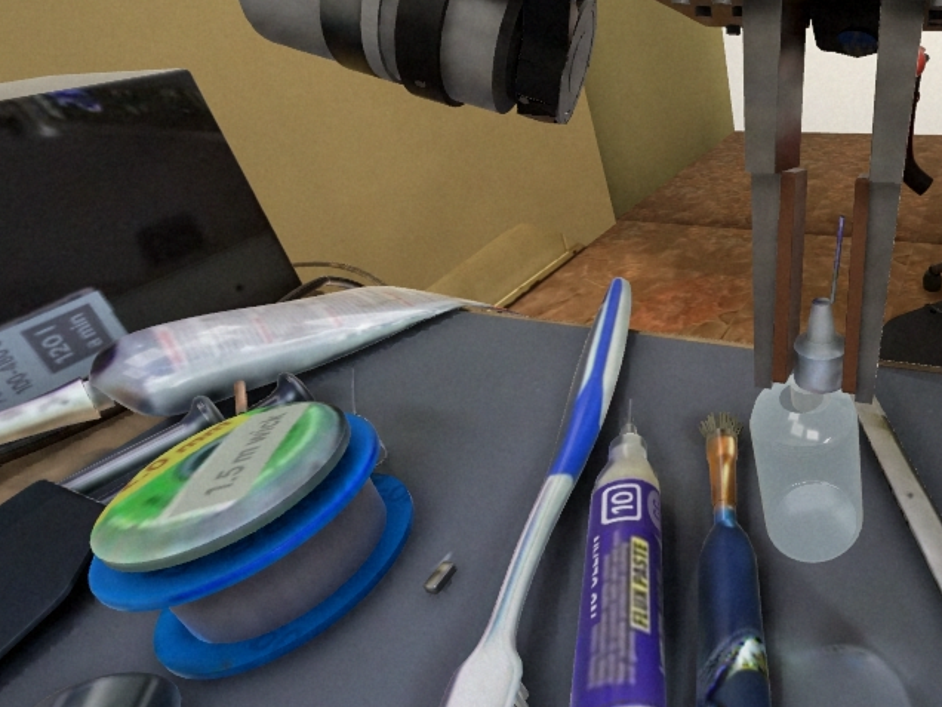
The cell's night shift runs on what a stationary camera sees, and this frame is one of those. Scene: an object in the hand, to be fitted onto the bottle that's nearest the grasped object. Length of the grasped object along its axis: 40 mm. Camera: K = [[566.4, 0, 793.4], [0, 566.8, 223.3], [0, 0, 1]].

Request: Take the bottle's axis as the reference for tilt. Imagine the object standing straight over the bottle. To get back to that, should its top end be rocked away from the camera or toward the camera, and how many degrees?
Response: Toward the camera, 5 degrees.
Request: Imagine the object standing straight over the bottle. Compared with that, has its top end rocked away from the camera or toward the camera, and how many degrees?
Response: Away from the camera, 5 degrees.
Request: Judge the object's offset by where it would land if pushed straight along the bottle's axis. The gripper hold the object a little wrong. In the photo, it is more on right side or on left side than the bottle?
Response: Right side
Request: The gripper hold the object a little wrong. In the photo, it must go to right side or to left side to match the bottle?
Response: Left side
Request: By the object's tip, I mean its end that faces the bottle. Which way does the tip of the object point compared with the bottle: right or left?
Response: Left
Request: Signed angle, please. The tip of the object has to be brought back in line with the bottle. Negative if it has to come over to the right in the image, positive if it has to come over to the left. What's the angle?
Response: -4°
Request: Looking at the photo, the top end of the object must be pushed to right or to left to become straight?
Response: left
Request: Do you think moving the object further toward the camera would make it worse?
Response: Yes
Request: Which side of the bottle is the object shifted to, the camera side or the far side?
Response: The camera side, 3.1 mm.
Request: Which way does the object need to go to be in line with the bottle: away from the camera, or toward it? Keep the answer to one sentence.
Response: It needs to go away from the camera.
